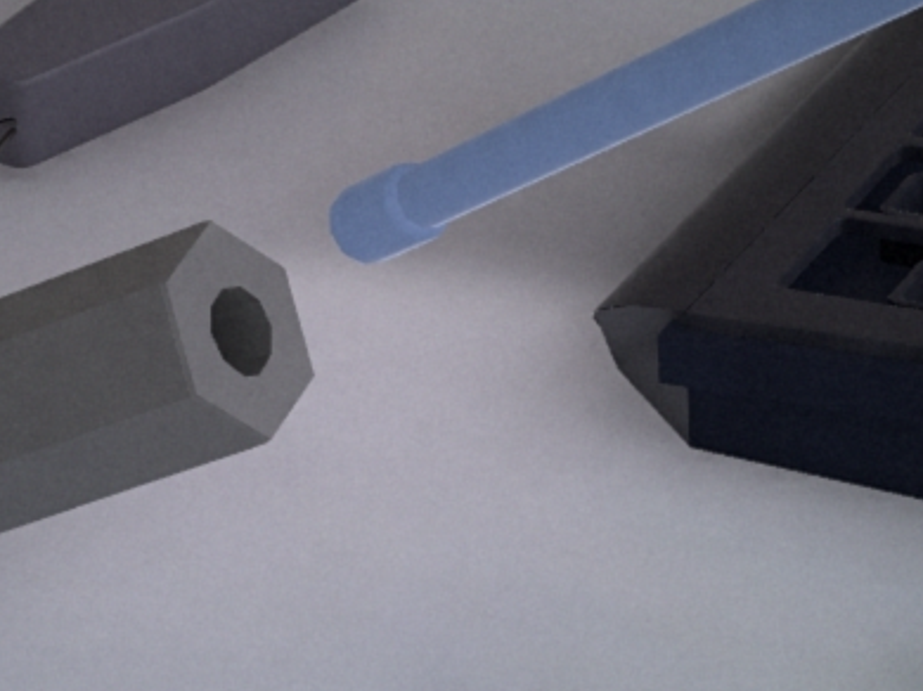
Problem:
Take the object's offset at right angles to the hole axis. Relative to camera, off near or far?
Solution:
Near
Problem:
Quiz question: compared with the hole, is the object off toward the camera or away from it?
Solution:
Toward it
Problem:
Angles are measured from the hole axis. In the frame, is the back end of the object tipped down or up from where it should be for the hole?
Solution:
up
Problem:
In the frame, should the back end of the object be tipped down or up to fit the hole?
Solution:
down
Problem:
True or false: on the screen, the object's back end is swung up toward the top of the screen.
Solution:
True
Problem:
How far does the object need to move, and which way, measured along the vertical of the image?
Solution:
4.5 mm toward the bottom
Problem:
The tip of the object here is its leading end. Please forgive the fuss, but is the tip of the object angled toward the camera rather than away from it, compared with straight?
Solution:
No
